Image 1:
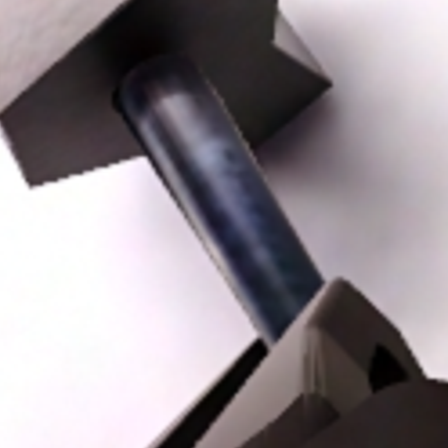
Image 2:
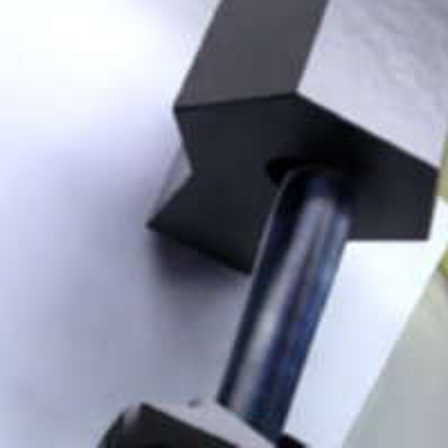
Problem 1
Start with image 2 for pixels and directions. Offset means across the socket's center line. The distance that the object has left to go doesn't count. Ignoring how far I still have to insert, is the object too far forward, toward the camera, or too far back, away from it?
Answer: It's too far forward.
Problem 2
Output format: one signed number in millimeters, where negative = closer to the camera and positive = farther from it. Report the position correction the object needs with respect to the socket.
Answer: 4.2
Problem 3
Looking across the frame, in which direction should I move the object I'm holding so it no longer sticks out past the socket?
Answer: To the left.
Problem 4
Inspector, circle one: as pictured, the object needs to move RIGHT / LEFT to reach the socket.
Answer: Left
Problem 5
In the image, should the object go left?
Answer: Yes
